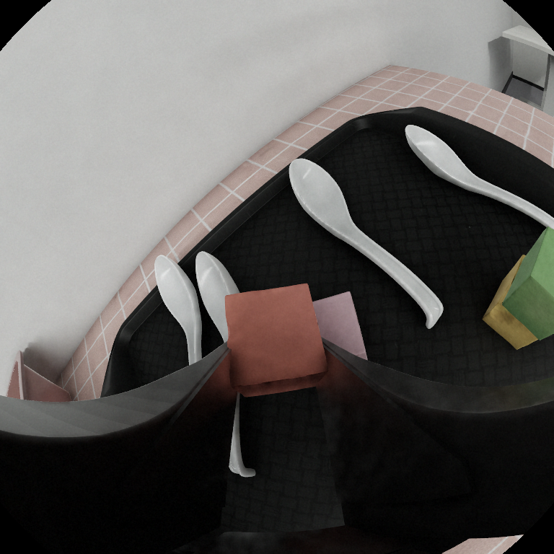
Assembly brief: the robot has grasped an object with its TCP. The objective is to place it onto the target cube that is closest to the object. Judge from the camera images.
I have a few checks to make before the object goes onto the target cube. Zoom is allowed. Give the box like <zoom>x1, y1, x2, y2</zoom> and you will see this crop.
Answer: <zoom>160, 200, 420, 460</zoom>
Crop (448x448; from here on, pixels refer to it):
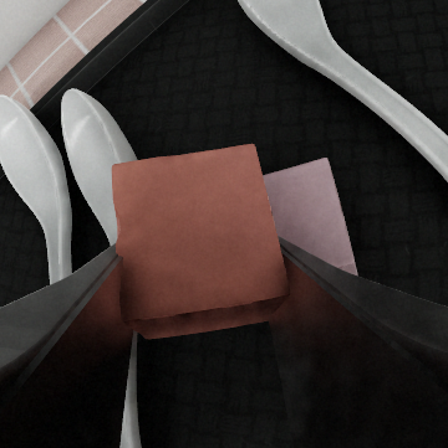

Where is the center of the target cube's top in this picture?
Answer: (282, 223)

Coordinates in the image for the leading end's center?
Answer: (199, 267)

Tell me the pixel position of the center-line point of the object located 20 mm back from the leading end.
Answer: (195, 243)

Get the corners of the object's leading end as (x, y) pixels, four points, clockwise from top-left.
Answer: (132, 216), (246, 199), (272, 320), (145, 340)

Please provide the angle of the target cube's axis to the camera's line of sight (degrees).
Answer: 19

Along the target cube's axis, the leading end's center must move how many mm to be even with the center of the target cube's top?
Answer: 8.8 mm

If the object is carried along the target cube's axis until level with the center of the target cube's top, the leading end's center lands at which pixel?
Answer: (210, 272)

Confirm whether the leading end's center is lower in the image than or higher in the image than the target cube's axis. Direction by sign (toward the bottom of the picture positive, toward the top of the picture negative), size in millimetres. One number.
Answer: 12.5

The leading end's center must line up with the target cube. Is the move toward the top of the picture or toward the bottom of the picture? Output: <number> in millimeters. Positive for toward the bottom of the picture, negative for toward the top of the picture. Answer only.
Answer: -12.5

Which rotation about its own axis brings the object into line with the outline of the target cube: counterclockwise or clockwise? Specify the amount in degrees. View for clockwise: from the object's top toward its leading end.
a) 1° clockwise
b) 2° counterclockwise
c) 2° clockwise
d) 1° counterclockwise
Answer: c

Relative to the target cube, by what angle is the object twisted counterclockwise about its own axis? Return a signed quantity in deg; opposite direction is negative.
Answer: 2

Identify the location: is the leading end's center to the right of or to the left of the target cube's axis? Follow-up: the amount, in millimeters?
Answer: 22.2 mm left

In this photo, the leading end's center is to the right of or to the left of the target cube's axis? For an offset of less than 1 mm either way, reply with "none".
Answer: Left

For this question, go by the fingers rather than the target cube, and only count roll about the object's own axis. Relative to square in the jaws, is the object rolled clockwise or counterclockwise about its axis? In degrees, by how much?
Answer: 7° counterclockwise

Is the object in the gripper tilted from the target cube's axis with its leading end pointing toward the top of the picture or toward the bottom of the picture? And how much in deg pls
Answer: 5° down

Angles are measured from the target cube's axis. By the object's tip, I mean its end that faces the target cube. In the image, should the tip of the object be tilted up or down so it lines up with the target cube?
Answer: up

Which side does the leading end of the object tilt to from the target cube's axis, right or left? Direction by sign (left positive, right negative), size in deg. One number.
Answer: 20
